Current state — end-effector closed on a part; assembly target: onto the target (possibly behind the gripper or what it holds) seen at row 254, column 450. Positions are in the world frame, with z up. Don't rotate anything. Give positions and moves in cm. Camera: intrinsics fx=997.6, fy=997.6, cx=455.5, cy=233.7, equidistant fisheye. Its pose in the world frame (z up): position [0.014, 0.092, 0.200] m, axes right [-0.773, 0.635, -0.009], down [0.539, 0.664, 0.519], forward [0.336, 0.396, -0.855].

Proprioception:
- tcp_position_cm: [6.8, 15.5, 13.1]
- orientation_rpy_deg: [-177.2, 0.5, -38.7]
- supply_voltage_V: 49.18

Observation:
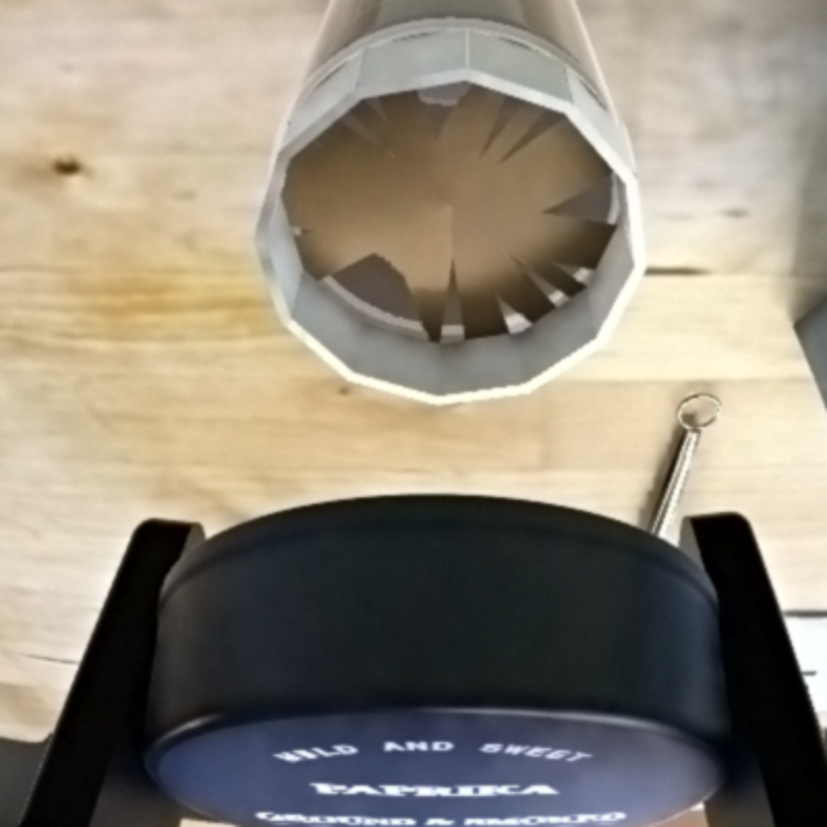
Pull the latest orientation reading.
[-177.2, 0.5, -38.7]
